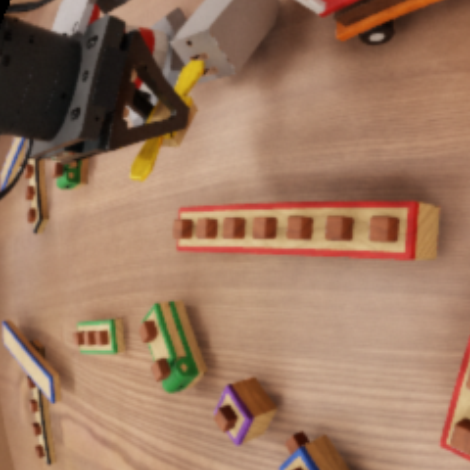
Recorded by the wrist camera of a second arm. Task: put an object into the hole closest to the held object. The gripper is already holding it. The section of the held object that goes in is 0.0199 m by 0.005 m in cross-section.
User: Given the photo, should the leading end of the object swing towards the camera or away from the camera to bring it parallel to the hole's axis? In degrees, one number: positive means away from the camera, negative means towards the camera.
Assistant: 0
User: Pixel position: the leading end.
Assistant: [198, 61]
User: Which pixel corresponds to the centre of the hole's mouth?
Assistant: [199, 57]
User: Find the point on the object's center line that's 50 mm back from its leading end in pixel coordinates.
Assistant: [165, 119]
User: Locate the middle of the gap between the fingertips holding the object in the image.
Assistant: [172, 120]
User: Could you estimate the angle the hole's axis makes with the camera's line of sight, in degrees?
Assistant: 59°
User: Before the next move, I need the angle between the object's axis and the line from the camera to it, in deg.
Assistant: 59°
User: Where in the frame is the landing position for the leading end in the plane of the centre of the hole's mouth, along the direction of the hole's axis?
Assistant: [200, 59]
